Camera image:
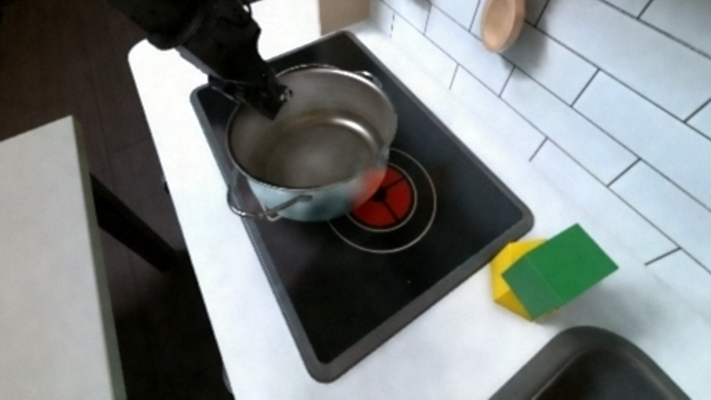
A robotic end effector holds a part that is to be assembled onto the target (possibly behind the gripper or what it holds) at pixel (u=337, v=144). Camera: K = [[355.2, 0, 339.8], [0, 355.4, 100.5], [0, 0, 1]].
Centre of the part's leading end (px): [319, 164]
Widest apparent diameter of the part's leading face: 122 px
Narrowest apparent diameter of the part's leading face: 96 px
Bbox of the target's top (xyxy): [194, 31, 527, 369]
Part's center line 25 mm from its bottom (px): [315, 143]
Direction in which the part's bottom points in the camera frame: [0.08, 0.74, 0.66]
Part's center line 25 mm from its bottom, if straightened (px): [317, 147]
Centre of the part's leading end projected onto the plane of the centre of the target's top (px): [319, 171]

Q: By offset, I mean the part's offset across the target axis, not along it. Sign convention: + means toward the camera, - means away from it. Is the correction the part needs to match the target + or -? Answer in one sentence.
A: The correction is -.

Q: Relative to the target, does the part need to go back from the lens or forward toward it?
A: Back from the lens, 25.1 mm.

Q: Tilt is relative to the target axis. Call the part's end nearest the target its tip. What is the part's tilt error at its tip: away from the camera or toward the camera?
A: The tip is off by 8° toward the camera.

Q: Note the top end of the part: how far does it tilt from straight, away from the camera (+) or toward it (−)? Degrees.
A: 8°

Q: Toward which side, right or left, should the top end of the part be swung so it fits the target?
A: right

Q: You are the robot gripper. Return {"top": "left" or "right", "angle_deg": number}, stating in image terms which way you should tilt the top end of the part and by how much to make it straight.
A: {"top": "right", "angle_deg": 3}
